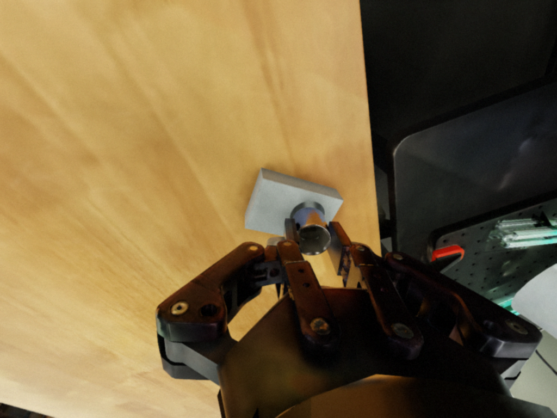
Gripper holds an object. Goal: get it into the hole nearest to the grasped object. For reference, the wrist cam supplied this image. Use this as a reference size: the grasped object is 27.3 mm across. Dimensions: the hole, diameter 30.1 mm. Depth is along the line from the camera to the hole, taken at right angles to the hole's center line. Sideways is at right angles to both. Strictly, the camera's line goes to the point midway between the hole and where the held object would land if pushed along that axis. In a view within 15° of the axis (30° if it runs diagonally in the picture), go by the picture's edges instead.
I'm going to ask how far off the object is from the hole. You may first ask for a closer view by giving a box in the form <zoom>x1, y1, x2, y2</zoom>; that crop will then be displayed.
<zoom>250, 170, 350, 270</zoom>
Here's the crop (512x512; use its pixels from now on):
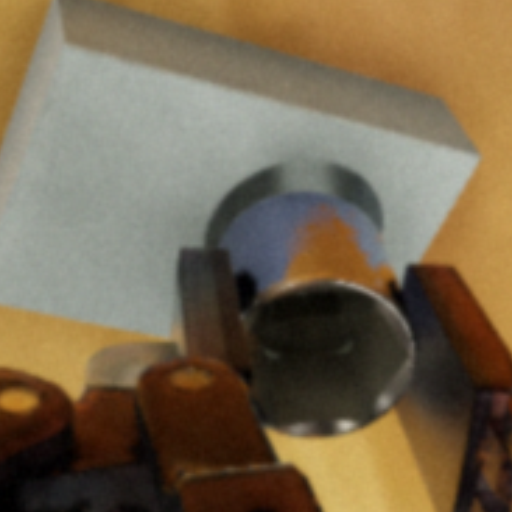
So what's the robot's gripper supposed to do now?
Swing the object's rear end 5 degrees right and 10 degrees to the far side, pivoting on its leading end. Move the object 1.7 mm to the far side. Then slide it straight in.
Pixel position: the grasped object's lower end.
[298, 261]
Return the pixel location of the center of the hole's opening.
[294, 236]
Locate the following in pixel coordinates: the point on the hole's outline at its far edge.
[319, 300]
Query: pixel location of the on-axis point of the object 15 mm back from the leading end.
[309, 313]
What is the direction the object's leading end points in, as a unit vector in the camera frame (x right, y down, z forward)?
[0.01, -0.46, 0.89]
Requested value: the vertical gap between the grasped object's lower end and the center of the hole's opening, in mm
8.5
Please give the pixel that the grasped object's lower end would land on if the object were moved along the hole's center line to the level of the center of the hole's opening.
[286, 231]
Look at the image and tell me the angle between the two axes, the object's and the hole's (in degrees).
11
